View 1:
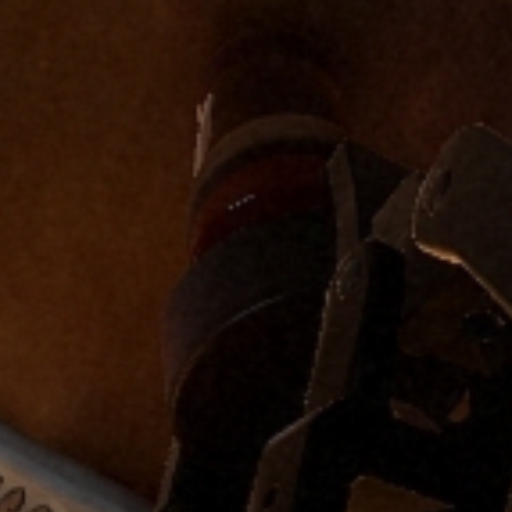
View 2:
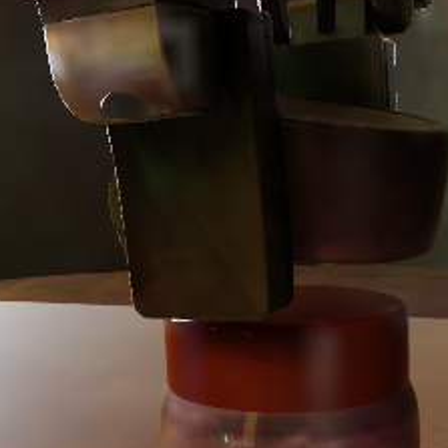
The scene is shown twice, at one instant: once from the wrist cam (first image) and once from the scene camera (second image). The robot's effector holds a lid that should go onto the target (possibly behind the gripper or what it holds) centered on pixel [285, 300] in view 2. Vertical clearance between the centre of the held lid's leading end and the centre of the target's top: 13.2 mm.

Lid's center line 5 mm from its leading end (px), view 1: (311, 339)
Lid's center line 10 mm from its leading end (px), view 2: (290, 162)
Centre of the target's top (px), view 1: (299, 281)
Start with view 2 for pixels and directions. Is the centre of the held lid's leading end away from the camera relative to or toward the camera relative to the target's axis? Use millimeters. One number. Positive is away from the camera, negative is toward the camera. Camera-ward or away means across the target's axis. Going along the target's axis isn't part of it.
0
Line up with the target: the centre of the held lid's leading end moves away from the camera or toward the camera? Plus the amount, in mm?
0 mm
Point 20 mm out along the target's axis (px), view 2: (282, 180)
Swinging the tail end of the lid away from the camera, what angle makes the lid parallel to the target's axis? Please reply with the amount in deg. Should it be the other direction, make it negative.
9
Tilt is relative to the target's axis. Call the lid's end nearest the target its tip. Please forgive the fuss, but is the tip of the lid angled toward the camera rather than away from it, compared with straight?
No
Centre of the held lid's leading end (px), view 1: (305, 319)
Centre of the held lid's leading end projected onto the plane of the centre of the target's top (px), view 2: (285, 300)
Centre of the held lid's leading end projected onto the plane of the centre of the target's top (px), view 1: (299, 280)
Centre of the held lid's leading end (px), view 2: (283, 222)
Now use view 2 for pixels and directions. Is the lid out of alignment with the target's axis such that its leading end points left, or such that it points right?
Left
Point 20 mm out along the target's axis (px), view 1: (308, 343)
